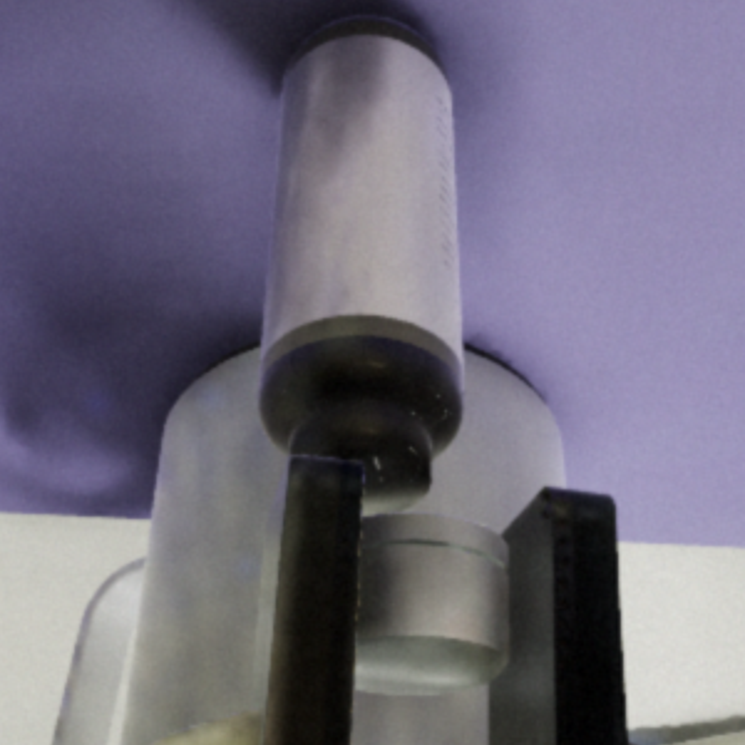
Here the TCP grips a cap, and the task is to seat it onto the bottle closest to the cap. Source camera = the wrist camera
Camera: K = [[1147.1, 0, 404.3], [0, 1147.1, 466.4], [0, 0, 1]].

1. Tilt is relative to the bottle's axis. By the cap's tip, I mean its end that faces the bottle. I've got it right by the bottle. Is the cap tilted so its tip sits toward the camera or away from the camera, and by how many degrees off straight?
Tip toward the camera, 6°
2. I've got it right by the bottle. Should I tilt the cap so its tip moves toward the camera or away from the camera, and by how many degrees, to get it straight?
Tip away from the camera, 6°
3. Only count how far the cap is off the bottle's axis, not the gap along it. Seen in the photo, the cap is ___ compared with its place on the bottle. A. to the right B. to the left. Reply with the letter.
A
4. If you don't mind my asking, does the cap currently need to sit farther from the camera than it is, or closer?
closer
